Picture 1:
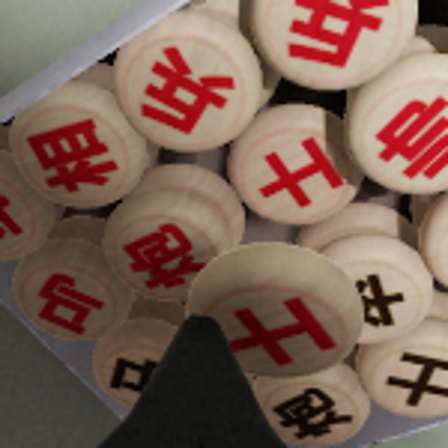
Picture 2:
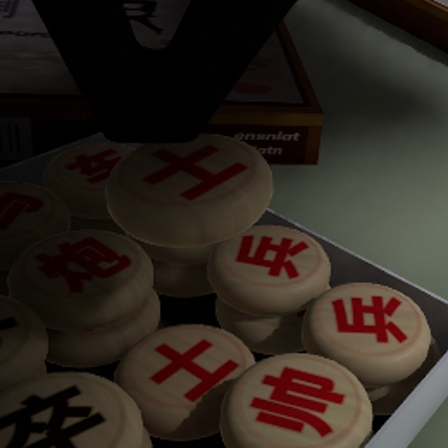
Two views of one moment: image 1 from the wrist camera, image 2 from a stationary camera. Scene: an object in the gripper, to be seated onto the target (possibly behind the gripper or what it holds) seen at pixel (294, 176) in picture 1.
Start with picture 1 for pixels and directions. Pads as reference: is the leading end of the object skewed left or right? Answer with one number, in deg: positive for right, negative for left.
4
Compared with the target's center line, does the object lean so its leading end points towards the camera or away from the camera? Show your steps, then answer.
If it were straight, the object would be seen about 42° from end-on
It's seen about 49° from end-on
Its tail end leans 49 - 42 = 7° away from the camera, so its leading end points towards the camera
So: Towards
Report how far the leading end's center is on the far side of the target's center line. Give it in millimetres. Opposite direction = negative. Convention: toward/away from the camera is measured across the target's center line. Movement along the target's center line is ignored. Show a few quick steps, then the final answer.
Picture 1: leading end at (274,293), target at (294,176)
Picture 2: leading end at (194,206), target at (188,364)
Let g be the gap along the axis, d the offset away from picture 1's camera, and s the offset to the right in picture 1
s ≈ -2.5 mm
In picture 1 it looks 18.3 mm out along the axis: 0.54 g + 0.84 d + 0.01 s = 18.3
In picture 2 it looks 26.5 mm out along the axis: 0.7 g - 0.15 d - 0.7 s = 26.5
Solving: g = 35.2 mm, d = -0.8 mm
So: -0.8
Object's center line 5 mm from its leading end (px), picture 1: (273,318)
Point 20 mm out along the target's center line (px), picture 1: (292,239)
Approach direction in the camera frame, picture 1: [0.15, -0.55, 0.82]
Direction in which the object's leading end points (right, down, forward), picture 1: [0.14, -0.66, 0.74]
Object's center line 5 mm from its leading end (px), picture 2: (191,182)
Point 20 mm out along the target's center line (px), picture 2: (190,284)
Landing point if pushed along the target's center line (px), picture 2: (190,354)
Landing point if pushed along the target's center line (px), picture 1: (282,172)
